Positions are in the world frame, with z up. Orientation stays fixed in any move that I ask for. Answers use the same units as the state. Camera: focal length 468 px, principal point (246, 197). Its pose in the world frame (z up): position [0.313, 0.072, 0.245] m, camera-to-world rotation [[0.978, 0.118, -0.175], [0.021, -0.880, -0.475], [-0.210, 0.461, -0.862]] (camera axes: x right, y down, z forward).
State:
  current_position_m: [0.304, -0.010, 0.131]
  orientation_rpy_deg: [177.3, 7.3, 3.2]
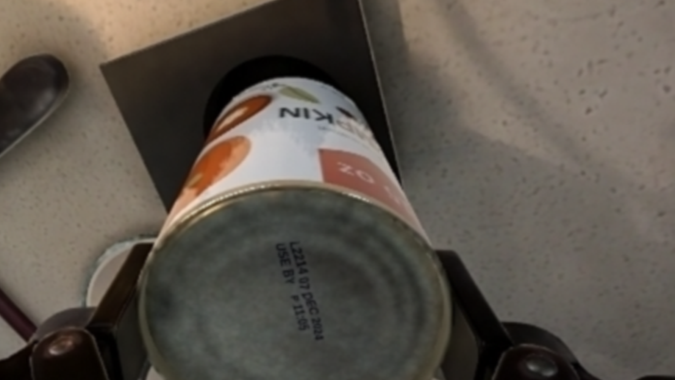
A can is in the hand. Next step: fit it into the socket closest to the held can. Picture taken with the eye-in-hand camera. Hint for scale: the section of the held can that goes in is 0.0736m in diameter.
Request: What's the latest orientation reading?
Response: [177.3, 7.3, 3.2]
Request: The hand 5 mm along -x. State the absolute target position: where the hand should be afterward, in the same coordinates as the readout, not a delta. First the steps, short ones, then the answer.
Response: Now at [0.304, -0.010, 0.131]
Move by [-0.005, 0.000, 0.000]
x: 0.304 - 0.005 = 0.299
y: -0.010 + 0.000 = -0.010
z: 0.131 + 0.000 = 0.131
Answer: [0.299, -0.010, 0.131]
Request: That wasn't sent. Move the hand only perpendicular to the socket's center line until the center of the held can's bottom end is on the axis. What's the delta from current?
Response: [-0.009, 0.004, 0.000]
